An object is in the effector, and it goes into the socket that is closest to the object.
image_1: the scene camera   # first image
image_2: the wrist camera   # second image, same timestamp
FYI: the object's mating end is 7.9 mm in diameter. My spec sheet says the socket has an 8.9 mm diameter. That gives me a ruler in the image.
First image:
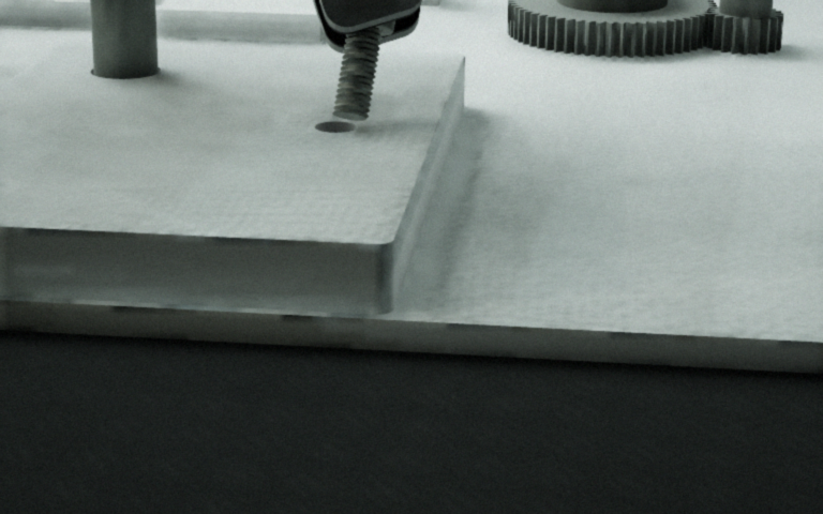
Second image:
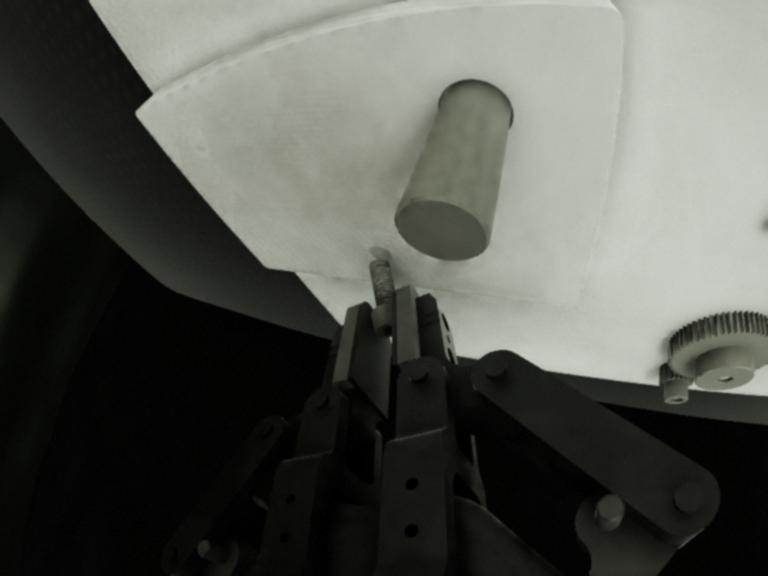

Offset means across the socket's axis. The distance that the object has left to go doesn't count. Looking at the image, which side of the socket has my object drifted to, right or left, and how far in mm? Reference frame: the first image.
Right, 3 mm

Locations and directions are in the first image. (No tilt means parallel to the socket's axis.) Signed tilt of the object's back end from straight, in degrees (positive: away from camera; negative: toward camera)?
+27°

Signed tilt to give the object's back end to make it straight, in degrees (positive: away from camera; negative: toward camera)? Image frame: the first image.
-27°

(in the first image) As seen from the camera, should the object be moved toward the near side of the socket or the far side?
far

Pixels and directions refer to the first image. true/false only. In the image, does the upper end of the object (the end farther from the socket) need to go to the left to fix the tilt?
true

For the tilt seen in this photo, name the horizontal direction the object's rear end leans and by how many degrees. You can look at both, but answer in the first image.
Right, 10°
